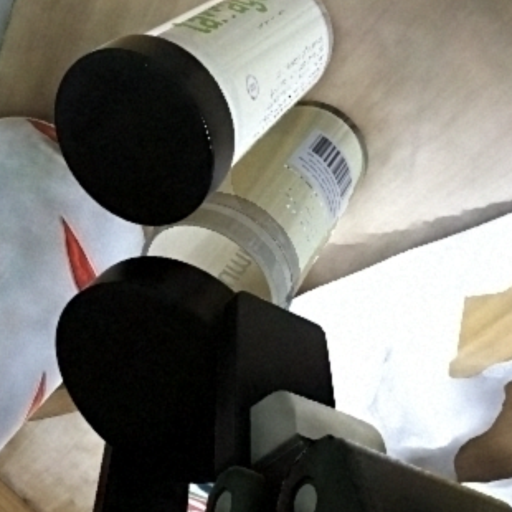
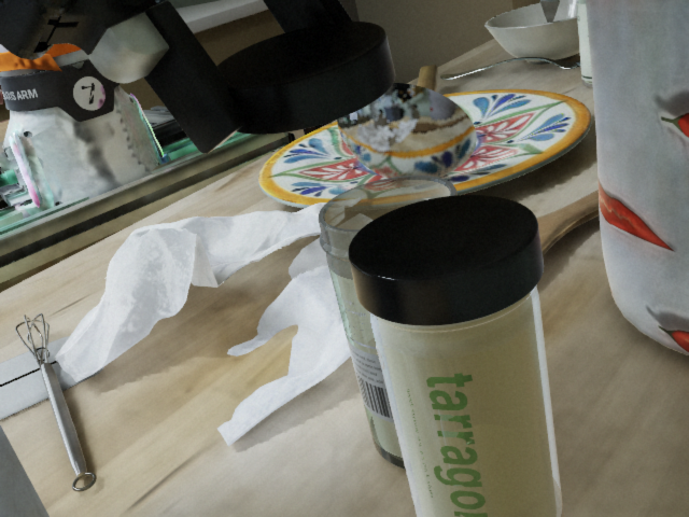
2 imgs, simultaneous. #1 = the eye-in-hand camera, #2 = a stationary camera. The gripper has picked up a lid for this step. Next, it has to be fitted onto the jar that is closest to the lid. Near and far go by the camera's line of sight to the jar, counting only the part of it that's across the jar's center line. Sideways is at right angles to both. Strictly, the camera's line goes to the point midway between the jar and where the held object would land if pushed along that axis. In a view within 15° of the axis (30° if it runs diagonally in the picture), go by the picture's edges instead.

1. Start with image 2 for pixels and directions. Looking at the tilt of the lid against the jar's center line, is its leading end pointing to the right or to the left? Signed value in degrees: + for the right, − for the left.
1.4
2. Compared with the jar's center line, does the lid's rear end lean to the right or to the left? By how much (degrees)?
1.4° left
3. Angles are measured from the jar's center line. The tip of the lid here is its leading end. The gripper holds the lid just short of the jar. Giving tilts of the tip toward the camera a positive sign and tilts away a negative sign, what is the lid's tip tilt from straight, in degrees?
-7.4°
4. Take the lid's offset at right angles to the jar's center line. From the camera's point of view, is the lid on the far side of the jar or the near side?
The near side
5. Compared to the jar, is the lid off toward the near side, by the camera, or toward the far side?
Toward the near side, 12.1 mm.
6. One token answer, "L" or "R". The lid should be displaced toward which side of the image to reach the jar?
R
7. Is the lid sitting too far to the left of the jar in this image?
Yes
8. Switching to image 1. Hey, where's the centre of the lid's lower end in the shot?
[176, 357]
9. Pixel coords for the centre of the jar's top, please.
[204, 287]
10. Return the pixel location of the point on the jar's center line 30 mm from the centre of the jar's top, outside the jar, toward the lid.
[154, 349]
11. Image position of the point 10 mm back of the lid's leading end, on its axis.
[154, 382]
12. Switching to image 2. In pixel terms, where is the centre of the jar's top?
[386, 201]
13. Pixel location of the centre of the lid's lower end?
[308, 95]
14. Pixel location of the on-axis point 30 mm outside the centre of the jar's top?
[368, 113]
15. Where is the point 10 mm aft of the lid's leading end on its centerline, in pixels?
[299, 61]
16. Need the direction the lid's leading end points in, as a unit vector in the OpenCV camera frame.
[0.23, 0.82, 0.53]
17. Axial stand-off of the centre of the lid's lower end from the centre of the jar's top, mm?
42.4 mm
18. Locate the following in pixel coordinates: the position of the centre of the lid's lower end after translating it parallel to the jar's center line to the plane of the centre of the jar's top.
[339, 225]
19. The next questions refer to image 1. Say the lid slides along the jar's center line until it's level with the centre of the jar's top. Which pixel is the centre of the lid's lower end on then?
[249, 260]
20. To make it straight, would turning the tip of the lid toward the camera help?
Yes
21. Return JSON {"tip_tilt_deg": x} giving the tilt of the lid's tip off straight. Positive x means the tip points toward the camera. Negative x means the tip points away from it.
{"tip_tilt_deg": -6.6}
